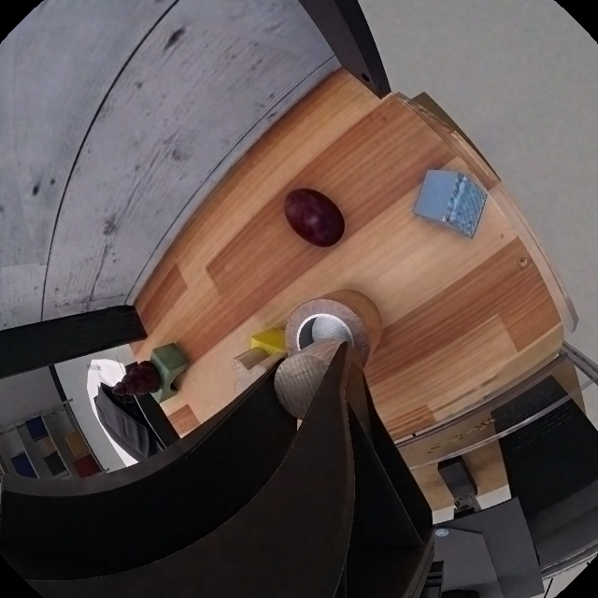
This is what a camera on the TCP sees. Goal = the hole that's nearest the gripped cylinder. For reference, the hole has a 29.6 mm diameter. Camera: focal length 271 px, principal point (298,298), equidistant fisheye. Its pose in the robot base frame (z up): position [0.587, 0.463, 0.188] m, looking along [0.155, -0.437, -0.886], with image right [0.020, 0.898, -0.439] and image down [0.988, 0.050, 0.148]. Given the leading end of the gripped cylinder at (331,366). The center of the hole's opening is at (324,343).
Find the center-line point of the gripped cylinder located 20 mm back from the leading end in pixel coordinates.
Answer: (316,381)
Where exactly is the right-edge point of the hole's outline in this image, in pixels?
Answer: (351,347)
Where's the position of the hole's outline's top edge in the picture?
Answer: (325,316)
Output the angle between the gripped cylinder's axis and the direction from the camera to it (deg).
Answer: 24.9
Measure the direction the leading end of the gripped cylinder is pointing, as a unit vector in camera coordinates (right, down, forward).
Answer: [0.41, -0.07, 0.91]
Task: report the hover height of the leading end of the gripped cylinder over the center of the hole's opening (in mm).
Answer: 14.1
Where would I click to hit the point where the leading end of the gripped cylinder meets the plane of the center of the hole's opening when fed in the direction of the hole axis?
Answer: (340,356)
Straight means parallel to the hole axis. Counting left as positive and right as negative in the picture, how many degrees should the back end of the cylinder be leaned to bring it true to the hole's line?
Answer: 1.9°
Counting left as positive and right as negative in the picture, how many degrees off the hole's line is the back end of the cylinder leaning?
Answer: -1.9°
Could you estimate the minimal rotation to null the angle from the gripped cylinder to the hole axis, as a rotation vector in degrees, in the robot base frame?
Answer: [2, 5, 0]
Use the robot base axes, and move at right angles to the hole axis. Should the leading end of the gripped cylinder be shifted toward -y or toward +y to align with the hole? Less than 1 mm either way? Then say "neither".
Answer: -y
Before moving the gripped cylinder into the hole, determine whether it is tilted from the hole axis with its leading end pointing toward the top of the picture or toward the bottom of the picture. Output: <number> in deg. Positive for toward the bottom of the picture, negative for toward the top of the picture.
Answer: 4.8
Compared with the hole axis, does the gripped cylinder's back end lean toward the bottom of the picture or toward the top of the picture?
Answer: Up
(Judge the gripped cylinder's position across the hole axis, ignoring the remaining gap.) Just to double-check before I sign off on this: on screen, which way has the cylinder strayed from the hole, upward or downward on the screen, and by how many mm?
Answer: Downward, 5.7 mm
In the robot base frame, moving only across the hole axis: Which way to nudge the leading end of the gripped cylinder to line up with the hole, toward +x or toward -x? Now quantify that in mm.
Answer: 5.9 mm -x
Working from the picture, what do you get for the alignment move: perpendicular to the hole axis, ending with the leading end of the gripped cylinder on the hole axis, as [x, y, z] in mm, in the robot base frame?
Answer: [-5.9, -8.8, 0.0]
